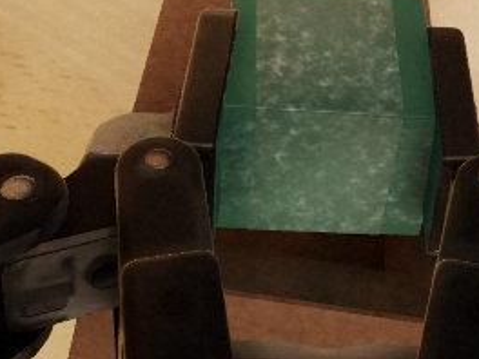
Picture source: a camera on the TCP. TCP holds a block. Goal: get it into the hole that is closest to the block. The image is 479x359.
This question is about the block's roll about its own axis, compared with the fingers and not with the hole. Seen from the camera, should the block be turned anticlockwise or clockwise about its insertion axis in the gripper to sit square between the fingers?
Clockwise
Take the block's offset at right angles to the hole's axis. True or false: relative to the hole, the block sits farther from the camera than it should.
False
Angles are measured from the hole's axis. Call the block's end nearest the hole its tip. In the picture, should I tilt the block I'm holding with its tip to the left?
Yes
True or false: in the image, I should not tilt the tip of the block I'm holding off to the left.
False
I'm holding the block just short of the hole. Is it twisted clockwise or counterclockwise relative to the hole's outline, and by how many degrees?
Counterclockwise, 2 degrees.
